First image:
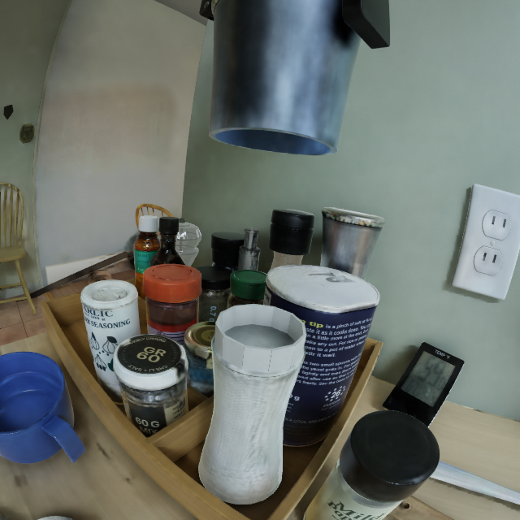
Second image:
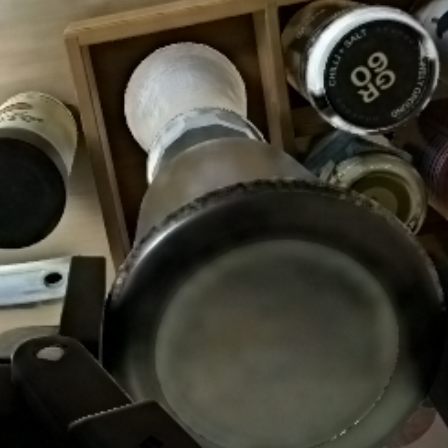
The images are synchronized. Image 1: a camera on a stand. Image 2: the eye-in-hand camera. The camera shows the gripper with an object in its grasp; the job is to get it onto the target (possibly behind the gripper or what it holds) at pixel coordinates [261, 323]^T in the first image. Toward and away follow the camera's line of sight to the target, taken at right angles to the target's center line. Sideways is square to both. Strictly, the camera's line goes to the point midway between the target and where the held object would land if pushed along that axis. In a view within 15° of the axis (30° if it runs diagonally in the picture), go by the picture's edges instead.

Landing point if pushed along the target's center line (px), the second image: (201, 148)
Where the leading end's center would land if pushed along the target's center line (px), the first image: (250, 334)
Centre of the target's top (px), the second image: (212, 178)
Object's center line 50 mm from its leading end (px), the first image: (287, 32)
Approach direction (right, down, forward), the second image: [-0.01, -0.30, 0.95]
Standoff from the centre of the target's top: 80.2 mm

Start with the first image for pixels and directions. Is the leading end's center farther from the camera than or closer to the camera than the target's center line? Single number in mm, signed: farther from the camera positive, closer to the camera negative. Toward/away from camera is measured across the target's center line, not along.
-11.0

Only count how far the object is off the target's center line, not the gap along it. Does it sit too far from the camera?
No.

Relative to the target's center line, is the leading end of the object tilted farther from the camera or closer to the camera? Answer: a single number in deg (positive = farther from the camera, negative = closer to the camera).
-1
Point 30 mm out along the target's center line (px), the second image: (221, 205)
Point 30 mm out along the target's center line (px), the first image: (269, 264)
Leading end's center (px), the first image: (272, 143)
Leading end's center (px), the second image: (229, 226)
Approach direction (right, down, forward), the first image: [-0.11, 0.95, 0.28]
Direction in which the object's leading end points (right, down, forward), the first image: [-0.12, 0.96, 0.26]
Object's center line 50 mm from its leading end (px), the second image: (263, 317)
